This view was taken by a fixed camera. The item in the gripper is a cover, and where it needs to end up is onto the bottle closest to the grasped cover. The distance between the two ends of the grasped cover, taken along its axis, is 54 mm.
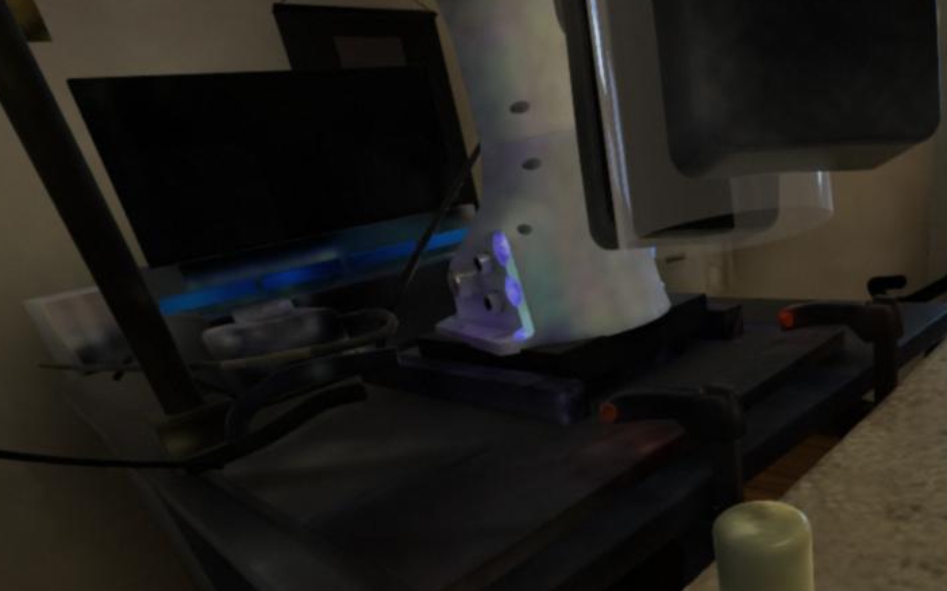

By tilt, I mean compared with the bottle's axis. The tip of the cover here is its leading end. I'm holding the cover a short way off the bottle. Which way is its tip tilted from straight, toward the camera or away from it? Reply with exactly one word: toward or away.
toward

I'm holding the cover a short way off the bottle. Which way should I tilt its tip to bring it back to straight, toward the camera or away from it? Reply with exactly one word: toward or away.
away

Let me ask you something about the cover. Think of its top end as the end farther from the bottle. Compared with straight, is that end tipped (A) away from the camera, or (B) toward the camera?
A

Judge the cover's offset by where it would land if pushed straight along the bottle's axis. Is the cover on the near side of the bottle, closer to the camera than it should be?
Yes

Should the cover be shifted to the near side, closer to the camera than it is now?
No

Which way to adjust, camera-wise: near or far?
Far.

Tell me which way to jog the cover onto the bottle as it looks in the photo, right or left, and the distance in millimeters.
Right, 1 millimeter

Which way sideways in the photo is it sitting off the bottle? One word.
left

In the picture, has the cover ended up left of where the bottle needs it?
Yes
